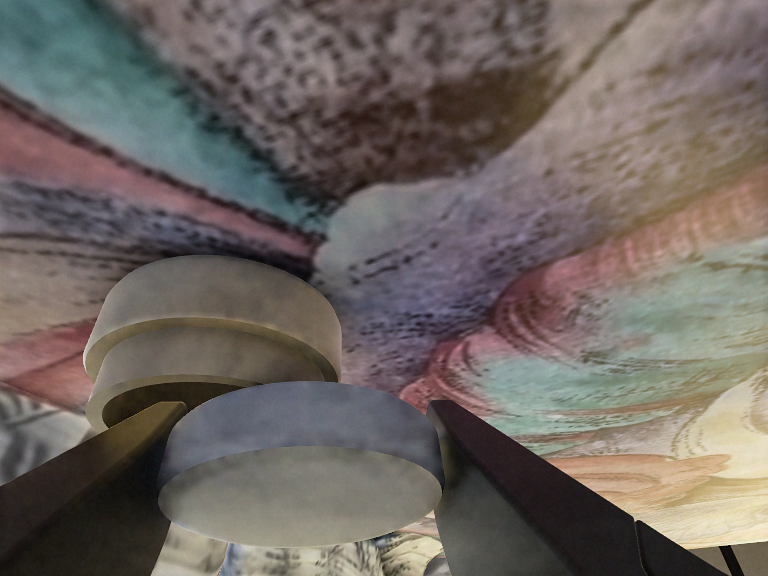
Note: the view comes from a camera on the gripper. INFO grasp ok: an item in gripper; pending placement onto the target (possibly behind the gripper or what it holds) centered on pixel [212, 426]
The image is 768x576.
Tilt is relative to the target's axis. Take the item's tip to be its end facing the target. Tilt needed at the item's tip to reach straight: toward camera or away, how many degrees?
Toward, 5.5°
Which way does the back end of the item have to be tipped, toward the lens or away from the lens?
Away from the lens
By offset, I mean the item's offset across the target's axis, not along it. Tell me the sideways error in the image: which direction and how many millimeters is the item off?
Right, 14.5 mm
